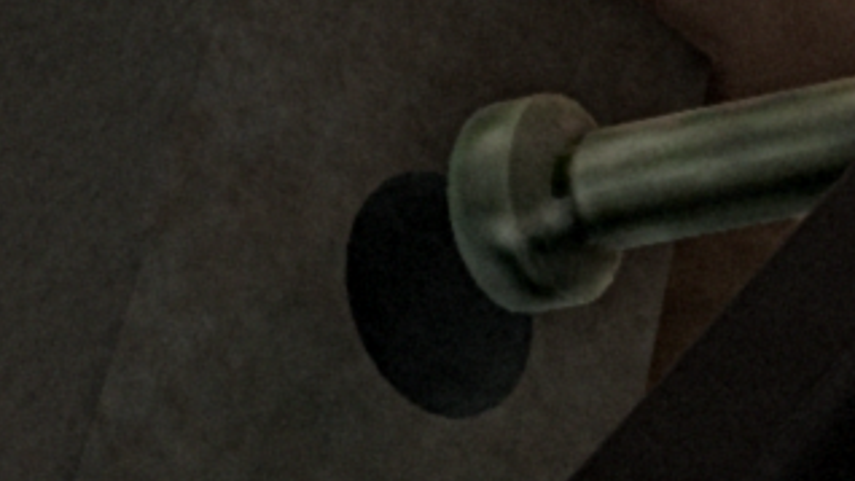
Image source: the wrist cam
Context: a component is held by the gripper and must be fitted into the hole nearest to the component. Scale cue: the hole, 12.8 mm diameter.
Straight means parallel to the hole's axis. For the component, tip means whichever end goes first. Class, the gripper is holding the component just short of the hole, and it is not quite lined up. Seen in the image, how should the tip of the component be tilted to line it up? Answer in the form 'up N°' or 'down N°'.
down 7°
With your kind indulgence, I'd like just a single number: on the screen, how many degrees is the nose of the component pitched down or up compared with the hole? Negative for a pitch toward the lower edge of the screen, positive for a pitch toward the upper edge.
+7°
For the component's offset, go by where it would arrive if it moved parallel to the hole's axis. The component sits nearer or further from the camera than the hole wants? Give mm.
Nearer, 4.9 mm.
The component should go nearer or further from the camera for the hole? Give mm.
Further, 4.9 mm.
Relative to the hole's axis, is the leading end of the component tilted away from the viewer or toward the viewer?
toward
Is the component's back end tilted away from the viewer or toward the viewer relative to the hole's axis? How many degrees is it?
away, 9°
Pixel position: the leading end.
(497, 211)
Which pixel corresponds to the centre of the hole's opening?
(441, 293)
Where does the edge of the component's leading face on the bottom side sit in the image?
(520, 313)
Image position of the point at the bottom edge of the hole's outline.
(483, 414)
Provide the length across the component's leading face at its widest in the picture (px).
212 px
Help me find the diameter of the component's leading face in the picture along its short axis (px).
117 px
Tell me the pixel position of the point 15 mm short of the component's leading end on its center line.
(768, 158)
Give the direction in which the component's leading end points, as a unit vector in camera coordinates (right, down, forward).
[-0.88, 0.18, 0.43]
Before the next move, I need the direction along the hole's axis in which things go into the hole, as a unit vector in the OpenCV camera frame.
[-0.77, 0.27, 0.57]
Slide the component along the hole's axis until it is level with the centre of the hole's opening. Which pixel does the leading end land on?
(356, 260)
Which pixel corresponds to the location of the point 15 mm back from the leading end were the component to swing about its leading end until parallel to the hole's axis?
(729, 129)
